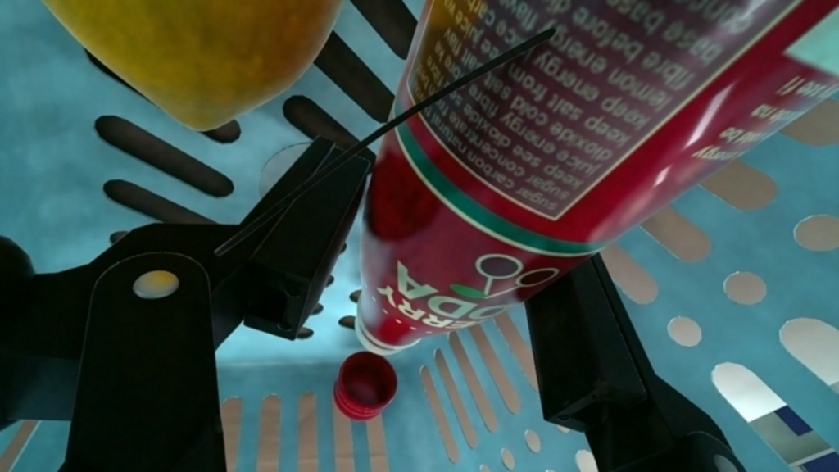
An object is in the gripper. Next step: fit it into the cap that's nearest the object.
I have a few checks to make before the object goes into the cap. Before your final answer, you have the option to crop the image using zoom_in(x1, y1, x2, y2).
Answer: zoom_in(210, 62, 620, 472)
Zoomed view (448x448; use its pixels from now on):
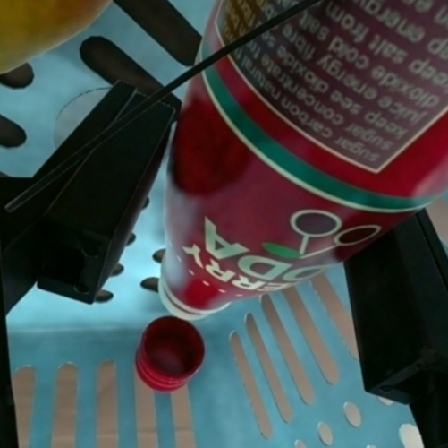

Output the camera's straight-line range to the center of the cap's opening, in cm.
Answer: 19.8 cm

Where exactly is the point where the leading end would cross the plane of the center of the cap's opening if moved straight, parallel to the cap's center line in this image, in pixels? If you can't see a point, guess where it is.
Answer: x=166, y=333

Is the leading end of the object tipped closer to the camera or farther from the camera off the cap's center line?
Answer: farther

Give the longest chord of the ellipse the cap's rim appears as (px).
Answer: 60 px

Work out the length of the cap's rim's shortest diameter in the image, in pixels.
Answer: 55 px

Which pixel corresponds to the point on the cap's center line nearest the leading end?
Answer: x=200, y=298

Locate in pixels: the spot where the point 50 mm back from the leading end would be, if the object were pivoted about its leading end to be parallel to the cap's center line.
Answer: x=234, y=204

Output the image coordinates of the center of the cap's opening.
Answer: x=174, y=344

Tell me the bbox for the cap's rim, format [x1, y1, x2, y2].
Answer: [144, 318, 202, 374]

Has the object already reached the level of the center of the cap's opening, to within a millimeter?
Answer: no

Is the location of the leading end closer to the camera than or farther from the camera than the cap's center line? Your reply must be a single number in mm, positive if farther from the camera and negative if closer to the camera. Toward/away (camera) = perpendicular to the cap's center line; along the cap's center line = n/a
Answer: 3.3

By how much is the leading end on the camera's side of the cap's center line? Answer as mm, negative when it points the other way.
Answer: -3.3

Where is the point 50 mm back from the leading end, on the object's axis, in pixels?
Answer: x=226, y=237

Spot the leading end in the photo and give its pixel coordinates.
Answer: x=191, y=286

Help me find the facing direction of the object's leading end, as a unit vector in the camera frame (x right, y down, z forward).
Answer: [-0.32, 0.53, 0.78]

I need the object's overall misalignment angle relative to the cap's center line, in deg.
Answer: 18 degrees
